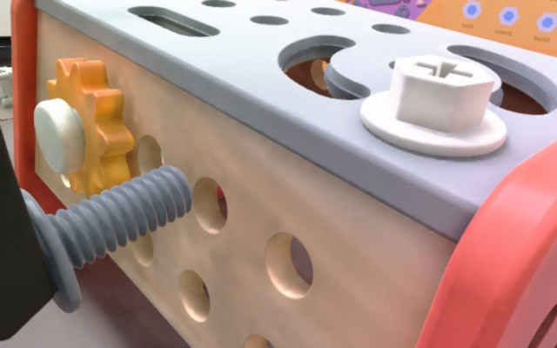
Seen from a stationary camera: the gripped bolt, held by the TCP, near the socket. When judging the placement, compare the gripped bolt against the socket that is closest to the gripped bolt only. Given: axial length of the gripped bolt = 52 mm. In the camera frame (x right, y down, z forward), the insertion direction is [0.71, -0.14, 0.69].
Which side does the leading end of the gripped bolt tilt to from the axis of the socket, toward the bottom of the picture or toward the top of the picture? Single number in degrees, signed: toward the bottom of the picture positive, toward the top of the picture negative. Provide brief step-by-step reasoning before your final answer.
Leading end at (181, 187)
30 mm back along its center line: (82, 233)
If it were straight, that would be at (78, 206)
The difference has a component of 27.3 px toward the bottom of the picture
At about 3.98 px/mm, that's 27.3 / 3.98 = 6.9 mm
Its back end leans asin(6.9 / 30) = 13° that way, so its leading end points toward the top of the picture
Final answer: -13
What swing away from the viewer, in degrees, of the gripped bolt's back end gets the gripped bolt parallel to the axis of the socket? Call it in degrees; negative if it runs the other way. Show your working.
If it were straight, the gripped bolt would be seen about 58° from end-on
It's seen about 65° from end-on
Its back end leans 65 - 58 = 7° away from the viewer, so its leading end points toward the viewer
Final answer: -7
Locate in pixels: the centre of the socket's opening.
(209, 205)
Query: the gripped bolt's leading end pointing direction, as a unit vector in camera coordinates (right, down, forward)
[0.72, -0.37, 0.58]
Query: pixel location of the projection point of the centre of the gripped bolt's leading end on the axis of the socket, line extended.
(185, 210)
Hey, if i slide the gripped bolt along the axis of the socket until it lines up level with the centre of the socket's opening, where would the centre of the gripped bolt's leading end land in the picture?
(205, 182)
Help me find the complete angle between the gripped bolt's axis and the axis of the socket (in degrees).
15 degrees
